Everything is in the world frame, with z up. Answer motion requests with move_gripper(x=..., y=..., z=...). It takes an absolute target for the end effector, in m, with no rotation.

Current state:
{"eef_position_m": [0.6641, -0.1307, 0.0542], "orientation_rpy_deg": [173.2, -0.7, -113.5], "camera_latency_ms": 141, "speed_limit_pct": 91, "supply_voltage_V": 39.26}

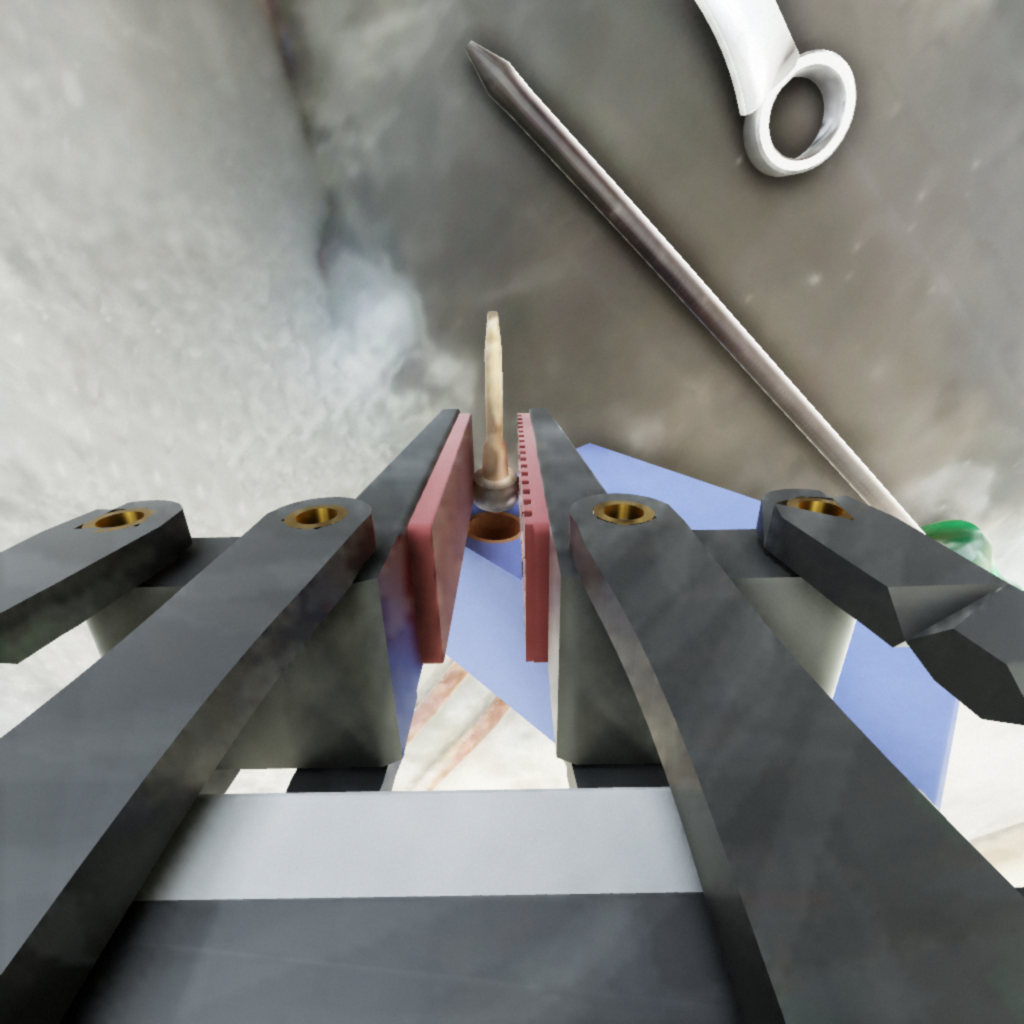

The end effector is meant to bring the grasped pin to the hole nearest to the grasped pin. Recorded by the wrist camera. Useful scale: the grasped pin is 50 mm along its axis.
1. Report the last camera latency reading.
141 ms
